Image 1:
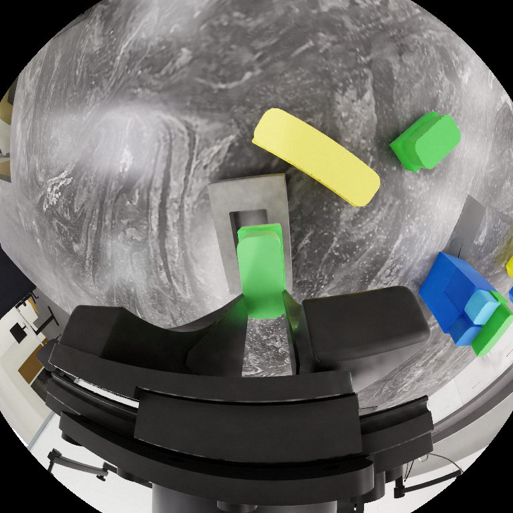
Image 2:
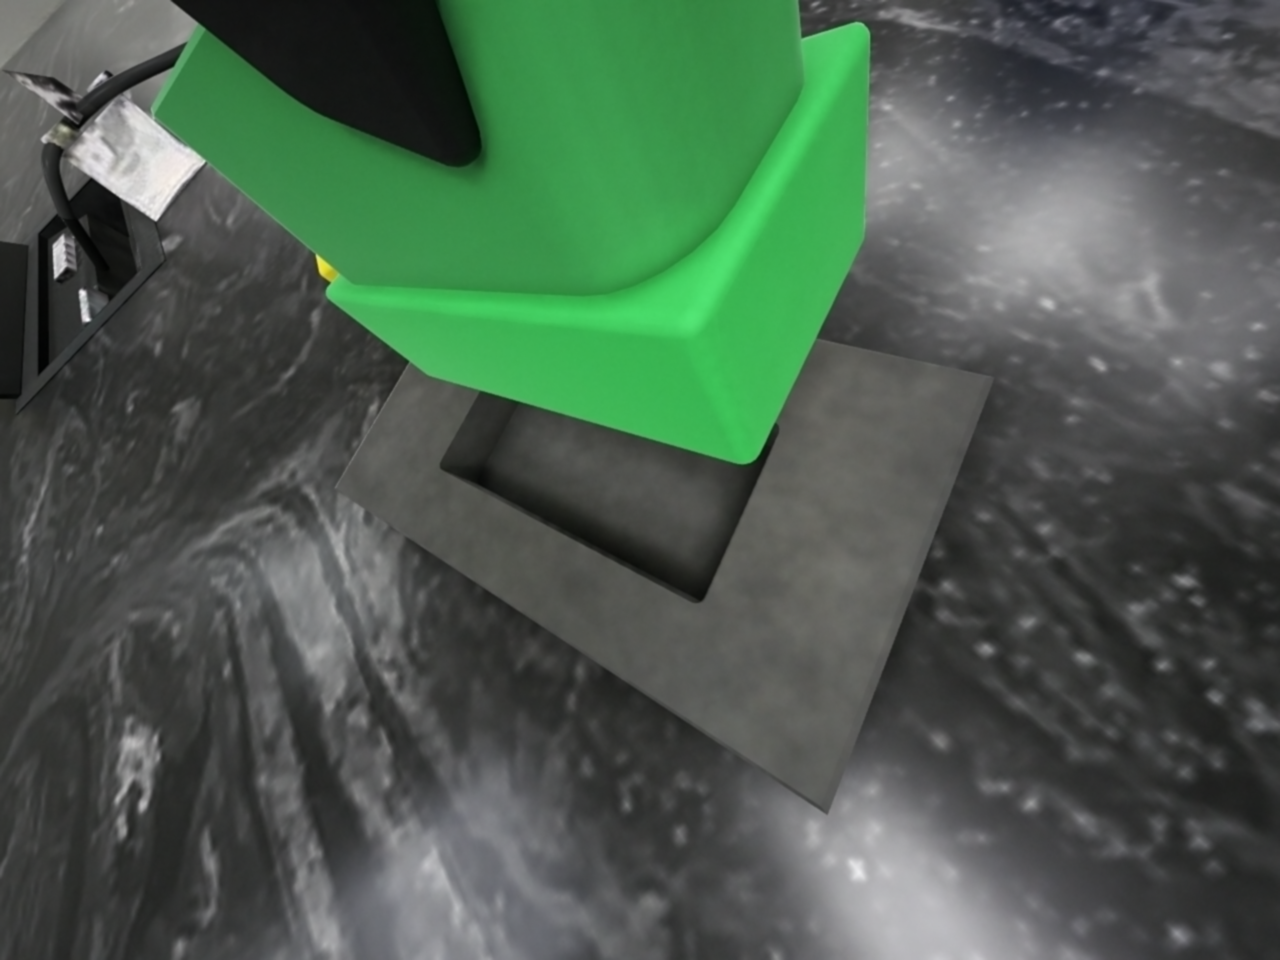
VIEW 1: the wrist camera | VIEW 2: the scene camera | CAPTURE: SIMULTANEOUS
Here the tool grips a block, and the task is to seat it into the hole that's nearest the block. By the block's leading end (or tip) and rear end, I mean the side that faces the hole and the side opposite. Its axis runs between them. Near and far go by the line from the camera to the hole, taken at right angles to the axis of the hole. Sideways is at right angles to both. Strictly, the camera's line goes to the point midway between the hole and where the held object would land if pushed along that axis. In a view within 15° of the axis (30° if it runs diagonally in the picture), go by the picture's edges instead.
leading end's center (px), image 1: (264, 262)
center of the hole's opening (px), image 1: (252, 244)
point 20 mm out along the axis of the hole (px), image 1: (247, 254)
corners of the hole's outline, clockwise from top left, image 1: (228, 212), (266, 208), (273, 274), (240, 274)
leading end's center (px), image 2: (595, 320)
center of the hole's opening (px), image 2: (587, 448)
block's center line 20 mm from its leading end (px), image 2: (502, 181)
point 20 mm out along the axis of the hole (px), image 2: (532, 403)
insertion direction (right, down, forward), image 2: [0.31, 0.28, 0.91]
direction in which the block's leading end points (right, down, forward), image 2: [0.41, 0.44, 0.80]
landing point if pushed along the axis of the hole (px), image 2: (644, 396)
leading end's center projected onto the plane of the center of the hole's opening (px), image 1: (267, 250)
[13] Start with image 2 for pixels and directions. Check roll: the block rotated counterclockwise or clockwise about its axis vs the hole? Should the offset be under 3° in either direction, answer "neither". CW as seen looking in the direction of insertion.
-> neither
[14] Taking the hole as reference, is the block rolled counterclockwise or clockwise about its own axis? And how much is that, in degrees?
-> 0°
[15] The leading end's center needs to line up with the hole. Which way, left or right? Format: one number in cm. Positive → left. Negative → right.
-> 1.54
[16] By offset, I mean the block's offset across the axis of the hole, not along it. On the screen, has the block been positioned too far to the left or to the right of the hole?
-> It has been positioned too far to the right.
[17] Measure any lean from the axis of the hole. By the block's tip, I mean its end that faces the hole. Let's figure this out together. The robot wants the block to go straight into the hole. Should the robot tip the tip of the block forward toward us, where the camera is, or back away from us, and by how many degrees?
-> Back away from us, 12 degrees.
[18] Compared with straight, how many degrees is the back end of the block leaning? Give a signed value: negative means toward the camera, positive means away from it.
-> +12°
